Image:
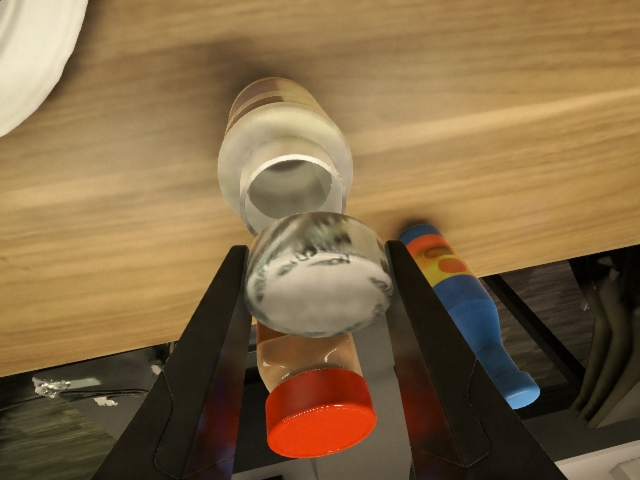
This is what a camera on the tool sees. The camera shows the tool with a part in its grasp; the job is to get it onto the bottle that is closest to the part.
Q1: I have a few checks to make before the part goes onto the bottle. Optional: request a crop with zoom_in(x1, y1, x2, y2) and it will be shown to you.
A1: zoom_in(160, 70, 430, 340)
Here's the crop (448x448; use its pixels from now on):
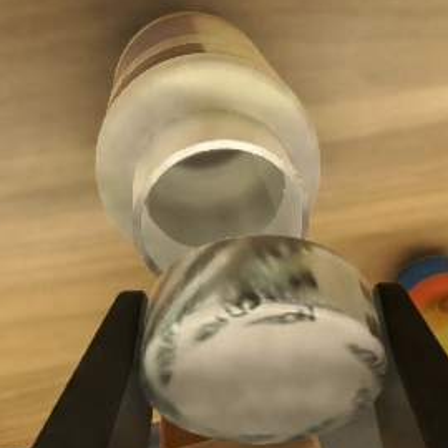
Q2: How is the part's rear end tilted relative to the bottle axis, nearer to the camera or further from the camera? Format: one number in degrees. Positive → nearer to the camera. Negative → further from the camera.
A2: -9
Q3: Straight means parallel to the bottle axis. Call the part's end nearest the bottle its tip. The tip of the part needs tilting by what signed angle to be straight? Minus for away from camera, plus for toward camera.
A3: -9°
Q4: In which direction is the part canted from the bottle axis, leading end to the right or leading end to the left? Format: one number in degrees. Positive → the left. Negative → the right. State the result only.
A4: -9
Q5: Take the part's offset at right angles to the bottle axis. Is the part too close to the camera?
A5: No.
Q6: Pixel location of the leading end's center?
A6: (260,310)
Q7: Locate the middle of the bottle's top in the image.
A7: (223,226)
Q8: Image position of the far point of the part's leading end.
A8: (276,370)
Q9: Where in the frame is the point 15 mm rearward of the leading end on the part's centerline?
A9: (262,382)
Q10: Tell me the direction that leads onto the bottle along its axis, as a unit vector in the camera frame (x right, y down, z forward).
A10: [-0.17, -0.57, 0.80]
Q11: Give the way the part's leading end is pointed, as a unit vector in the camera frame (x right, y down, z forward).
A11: [-0.04, -0.72, 0.69]
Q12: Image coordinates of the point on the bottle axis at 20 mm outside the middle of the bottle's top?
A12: (238,294)
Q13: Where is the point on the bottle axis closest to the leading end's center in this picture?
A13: (228,248)
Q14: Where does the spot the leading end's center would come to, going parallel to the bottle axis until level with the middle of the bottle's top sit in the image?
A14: (253,287)
